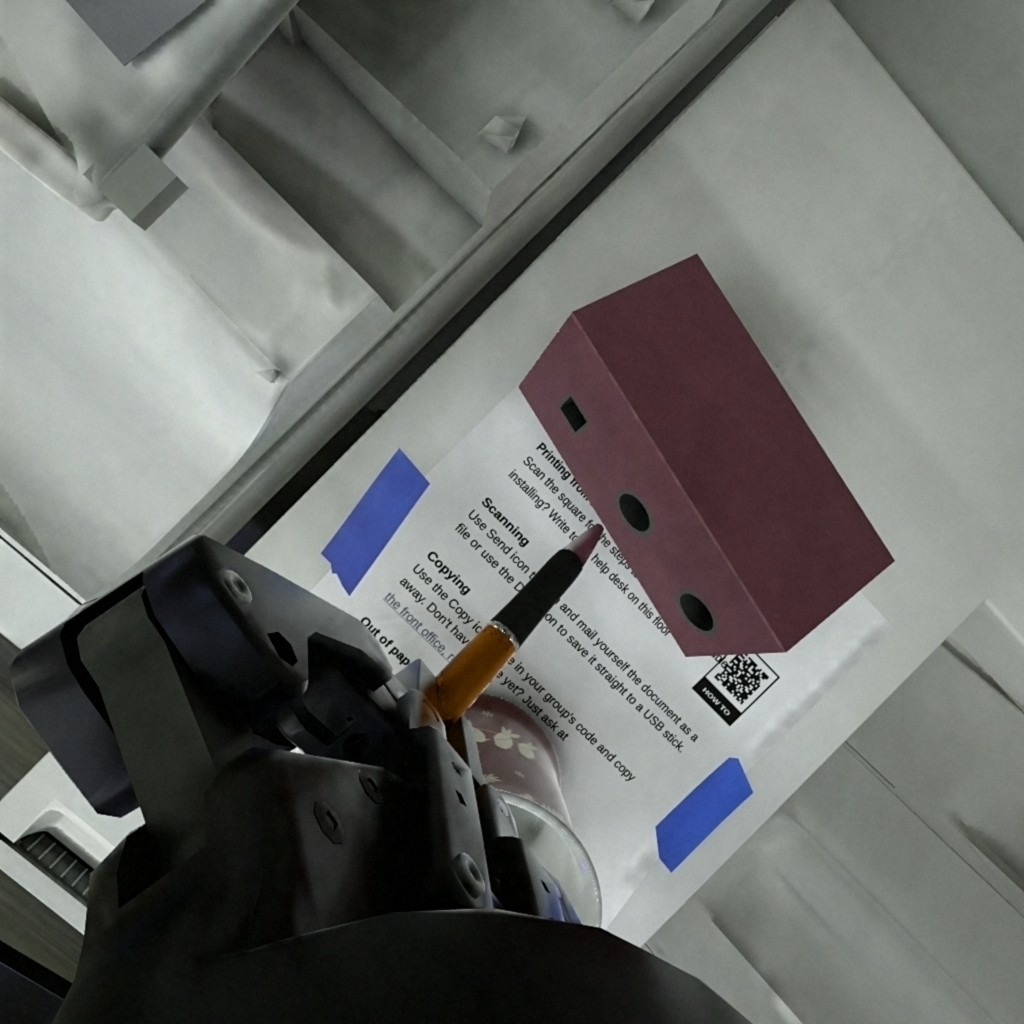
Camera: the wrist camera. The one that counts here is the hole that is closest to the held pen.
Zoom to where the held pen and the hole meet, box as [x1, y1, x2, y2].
[470, 390, 670, 590]
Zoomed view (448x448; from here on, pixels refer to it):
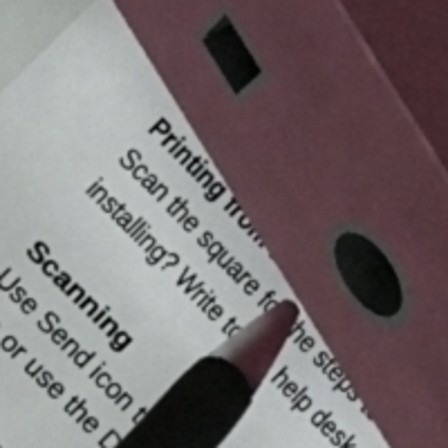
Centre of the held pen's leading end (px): (290, 307)
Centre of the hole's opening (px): (367, 274)
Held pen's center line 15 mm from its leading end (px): (237, 367)
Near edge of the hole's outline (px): (389, 261)
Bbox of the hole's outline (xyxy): [334, 232, 402, 317]
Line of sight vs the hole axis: 60°
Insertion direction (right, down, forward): [0.80, -0.47, 0.36]
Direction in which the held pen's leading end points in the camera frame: [0.60, -0.57, 0.57]
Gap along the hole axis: 14.5 mm
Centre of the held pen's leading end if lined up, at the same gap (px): (297, 319)
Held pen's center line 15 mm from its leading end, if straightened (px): (214, 356)
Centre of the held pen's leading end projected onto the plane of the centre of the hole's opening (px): (361, 263)

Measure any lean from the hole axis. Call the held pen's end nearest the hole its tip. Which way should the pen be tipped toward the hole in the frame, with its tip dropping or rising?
dropping

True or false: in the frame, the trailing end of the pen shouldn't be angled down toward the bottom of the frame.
True

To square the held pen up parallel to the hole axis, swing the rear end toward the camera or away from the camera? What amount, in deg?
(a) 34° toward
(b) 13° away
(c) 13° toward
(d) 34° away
b

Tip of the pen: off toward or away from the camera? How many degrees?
Away, 13°
